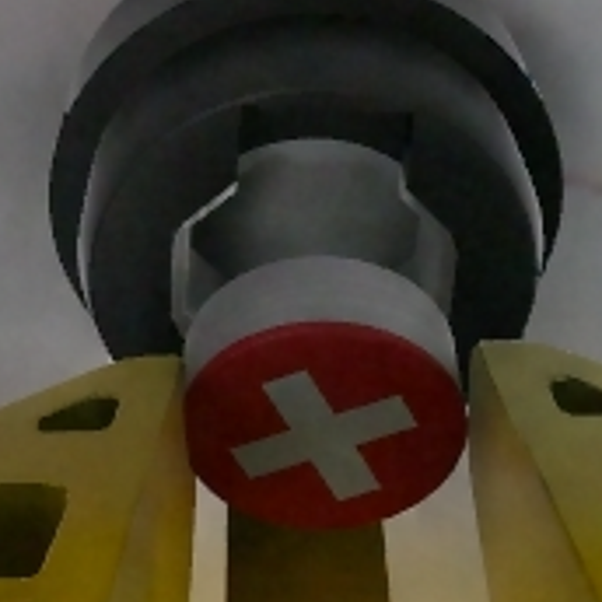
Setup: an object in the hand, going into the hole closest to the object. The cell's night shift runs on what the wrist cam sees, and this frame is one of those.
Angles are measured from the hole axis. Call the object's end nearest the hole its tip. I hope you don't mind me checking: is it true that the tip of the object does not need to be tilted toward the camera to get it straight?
Yes
